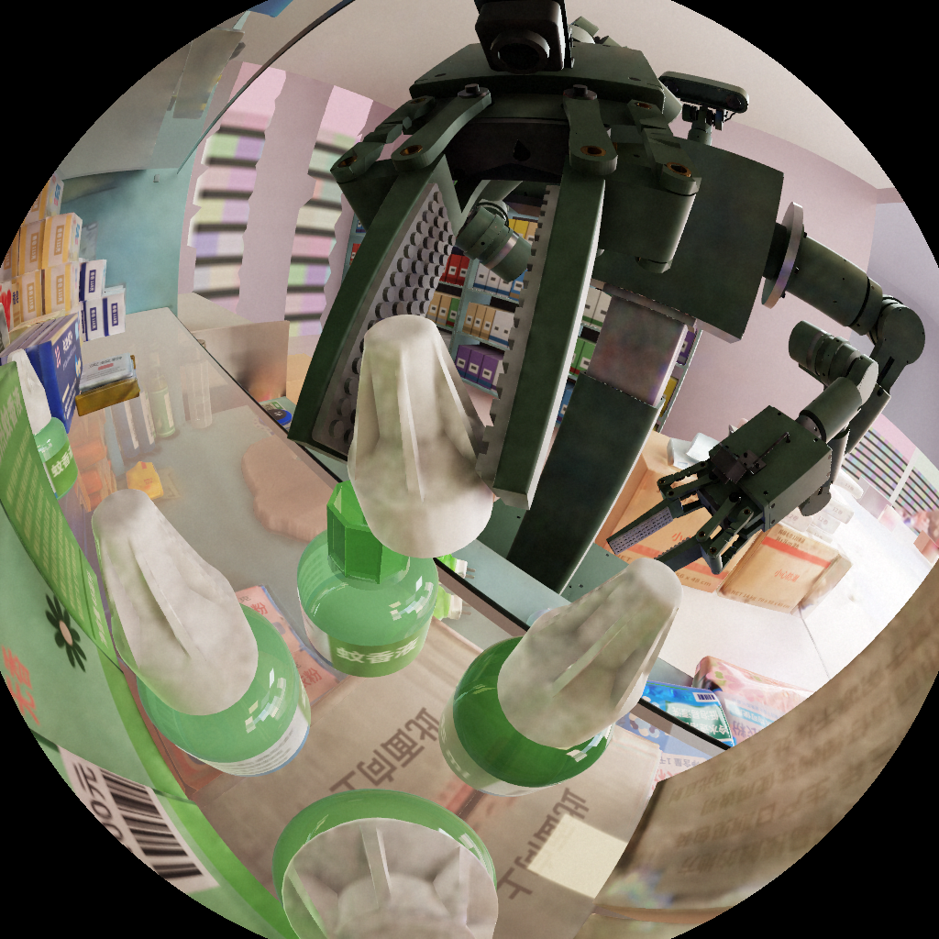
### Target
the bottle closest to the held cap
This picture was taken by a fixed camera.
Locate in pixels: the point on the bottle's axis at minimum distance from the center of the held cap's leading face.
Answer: [375, 478]
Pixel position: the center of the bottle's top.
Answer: [373, 502]
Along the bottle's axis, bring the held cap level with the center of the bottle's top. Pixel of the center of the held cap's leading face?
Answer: [423, 523]
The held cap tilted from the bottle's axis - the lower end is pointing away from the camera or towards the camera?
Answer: Away
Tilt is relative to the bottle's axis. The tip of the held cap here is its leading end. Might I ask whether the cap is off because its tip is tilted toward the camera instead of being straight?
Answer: No
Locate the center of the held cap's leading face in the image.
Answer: [428, 500]
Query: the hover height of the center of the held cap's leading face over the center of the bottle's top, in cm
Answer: 0.7 cm
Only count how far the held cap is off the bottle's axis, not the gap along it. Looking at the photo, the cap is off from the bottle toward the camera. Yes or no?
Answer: Yes
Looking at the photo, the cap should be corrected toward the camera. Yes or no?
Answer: No
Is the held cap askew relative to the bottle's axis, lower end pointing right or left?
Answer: Right
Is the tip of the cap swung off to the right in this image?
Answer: Yes.
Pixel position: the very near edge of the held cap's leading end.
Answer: [429, 558]
